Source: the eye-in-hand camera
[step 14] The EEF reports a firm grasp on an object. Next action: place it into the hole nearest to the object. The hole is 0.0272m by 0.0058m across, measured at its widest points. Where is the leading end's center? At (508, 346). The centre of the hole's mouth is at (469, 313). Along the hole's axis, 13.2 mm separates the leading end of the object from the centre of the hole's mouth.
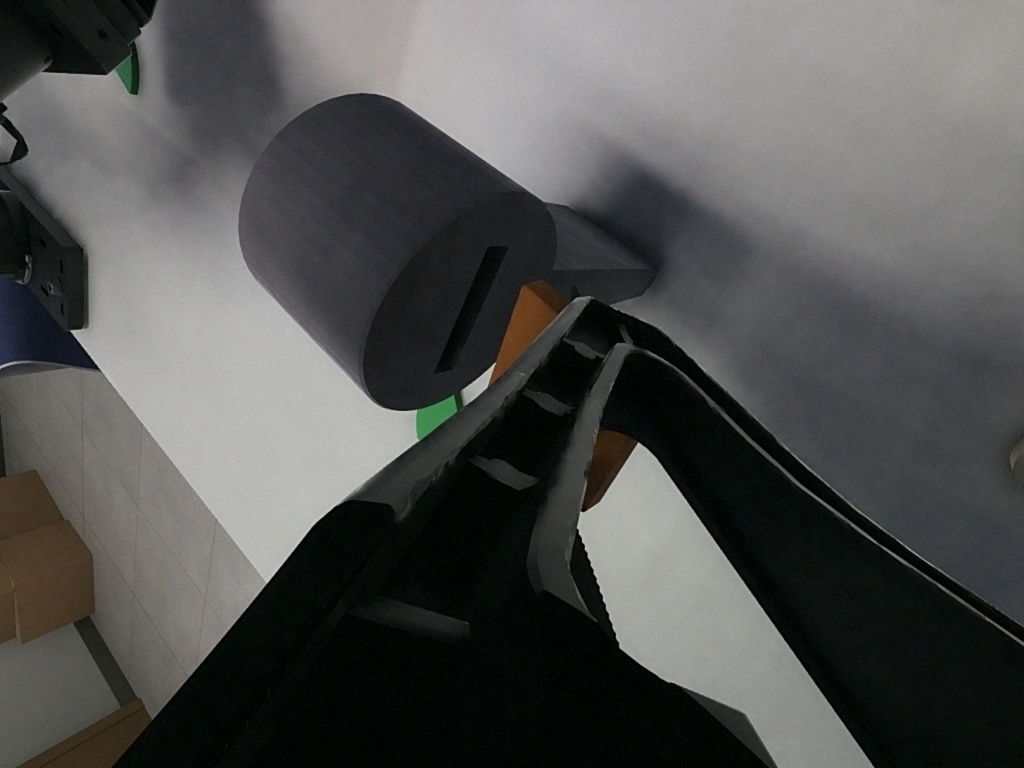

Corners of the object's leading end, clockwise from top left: (521, 282), (542, 277), (498, 397), (479, 405)
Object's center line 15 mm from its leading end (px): (572, 408)
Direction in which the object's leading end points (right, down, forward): [-0.64, -0.64, 0.43]
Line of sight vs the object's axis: 62 degrees
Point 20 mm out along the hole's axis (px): (549, 381)
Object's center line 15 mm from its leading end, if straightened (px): (577, 405)
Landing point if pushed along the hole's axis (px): (454, 300)

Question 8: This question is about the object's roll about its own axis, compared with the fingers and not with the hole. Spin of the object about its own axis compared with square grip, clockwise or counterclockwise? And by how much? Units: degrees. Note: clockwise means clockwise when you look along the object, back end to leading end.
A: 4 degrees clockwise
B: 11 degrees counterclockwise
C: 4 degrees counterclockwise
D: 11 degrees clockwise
B

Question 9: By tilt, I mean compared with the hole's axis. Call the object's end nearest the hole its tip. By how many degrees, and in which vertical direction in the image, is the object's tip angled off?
3° up

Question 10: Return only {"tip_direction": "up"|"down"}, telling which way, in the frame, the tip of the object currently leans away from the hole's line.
{"tip_direction": "up"}

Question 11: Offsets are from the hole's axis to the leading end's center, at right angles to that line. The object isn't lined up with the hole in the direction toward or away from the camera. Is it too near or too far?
Too near

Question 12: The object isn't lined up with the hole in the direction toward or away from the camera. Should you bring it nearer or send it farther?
Farther

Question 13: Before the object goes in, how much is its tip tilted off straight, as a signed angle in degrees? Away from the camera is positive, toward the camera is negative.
+4°

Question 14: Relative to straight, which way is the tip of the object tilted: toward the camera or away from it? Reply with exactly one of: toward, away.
away

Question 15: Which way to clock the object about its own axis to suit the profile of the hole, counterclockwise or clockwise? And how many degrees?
12 degrees clockwise
